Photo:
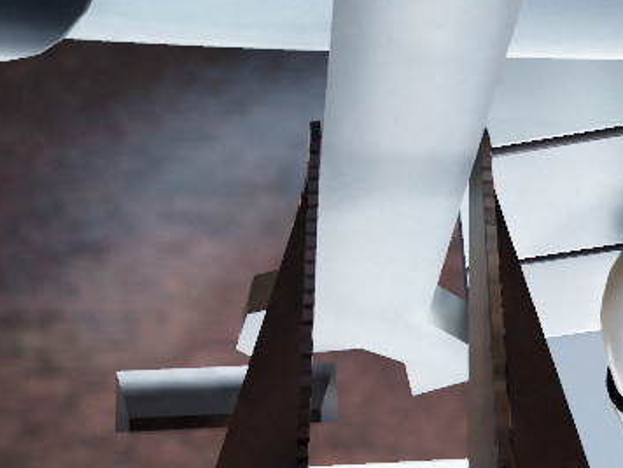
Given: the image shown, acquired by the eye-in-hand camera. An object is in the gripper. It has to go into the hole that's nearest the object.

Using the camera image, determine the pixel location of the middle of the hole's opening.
(227, 396)
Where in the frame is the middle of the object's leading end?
(353, 369)
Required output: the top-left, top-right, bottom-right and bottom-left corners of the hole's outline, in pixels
(116, 371), (335, 362), (338, 421), (114, 432)
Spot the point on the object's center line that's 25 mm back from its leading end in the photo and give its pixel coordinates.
(371, 290)
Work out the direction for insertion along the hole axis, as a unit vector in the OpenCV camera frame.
[-0.10, 0.50, 0.86]
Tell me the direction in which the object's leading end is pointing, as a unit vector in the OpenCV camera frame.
[-0.08, 0.54, 0.83]
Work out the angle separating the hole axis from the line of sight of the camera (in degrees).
12°
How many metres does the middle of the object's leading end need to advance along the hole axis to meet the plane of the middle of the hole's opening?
Can't tell exactly when looking along the axis: roughly 0.0290 to 0.0490 m. A side view would help.
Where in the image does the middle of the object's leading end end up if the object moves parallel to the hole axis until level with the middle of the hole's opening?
(331, 429)
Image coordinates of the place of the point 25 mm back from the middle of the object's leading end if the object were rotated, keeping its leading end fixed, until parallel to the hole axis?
(376, 305)
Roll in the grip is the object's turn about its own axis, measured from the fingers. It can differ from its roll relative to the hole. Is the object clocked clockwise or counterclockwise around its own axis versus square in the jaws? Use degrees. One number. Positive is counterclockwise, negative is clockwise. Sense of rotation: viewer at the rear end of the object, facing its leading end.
-6
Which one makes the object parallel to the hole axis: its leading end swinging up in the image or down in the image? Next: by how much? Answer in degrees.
up, 3°
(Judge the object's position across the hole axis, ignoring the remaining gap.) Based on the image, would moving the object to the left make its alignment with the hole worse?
No
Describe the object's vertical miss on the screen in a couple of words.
Too far down
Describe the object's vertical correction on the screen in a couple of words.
Move it up
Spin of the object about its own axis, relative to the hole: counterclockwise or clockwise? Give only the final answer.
clockwise
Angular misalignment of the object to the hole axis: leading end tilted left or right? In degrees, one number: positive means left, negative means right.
-1
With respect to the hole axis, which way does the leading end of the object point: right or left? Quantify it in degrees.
right, 1°
